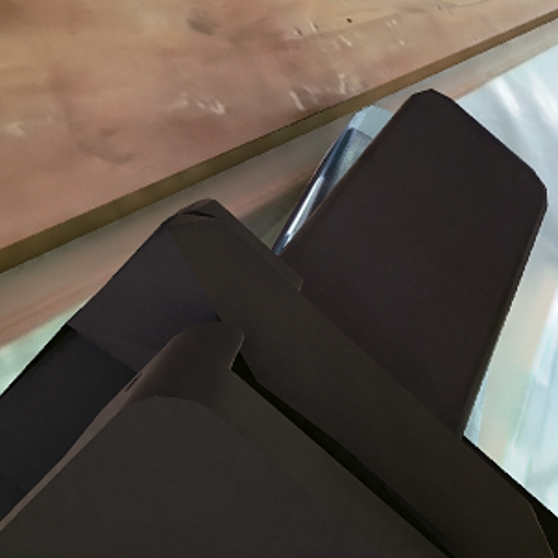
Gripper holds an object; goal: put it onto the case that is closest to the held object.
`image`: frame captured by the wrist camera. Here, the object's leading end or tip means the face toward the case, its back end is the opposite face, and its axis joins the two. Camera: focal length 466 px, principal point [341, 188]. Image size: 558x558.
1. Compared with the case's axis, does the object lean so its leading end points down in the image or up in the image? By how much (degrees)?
1.0° down
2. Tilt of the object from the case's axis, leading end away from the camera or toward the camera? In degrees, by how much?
1.3° toward
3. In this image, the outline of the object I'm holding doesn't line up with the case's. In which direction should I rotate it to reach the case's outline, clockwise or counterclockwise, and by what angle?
Counterclockwise, 12.7°.
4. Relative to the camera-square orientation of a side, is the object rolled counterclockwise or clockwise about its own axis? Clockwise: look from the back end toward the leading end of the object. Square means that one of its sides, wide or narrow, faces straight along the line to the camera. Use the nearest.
Counterclockwise
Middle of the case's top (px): [386, 311]
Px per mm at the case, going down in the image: 2.6
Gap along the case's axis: 29 mm
